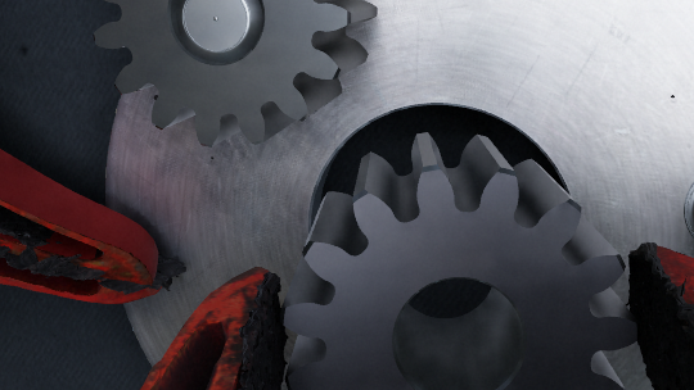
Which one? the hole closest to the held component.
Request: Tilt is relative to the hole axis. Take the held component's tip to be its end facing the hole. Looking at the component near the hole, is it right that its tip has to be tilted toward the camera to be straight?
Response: Yes

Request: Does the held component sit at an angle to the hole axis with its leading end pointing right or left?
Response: left

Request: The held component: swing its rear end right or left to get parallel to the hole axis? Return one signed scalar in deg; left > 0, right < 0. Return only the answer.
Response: 7

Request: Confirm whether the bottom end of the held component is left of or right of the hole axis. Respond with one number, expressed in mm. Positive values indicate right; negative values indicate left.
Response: 2.2

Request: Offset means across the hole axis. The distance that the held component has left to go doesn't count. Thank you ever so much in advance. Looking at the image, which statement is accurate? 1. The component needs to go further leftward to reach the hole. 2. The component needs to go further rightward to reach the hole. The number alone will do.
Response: 1

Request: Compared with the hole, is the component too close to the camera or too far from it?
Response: Too close

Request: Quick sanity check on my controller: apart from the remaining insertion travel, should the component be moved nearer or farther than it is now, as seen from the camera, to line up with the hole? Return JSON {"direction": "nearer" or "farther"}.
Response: {"direction": "farther"}

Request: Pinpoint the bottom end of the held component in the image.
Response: (444, 269)

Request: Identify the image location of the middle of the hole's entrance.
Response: (438, 235)

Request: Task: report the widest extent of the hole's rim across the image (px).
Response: 267 px

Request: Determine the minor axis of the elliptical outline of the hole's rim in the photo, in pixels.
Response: 248 px

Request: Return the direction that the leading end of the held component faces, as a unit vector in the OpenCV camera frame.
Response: [0.01, -0.13, 0.99]

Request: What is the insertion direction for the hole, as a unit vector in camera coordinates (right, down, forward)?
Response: [0.16, -0.17, 0.97]

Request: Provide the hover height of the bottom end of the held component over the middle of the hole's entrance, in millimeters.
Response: 29.4 mm

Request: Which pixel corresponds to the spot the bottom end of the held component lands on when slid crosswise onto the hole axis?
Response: (422, 298)

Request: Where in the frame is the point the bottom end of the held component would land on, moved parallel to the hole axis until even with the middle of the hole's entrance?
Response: (456, 211)
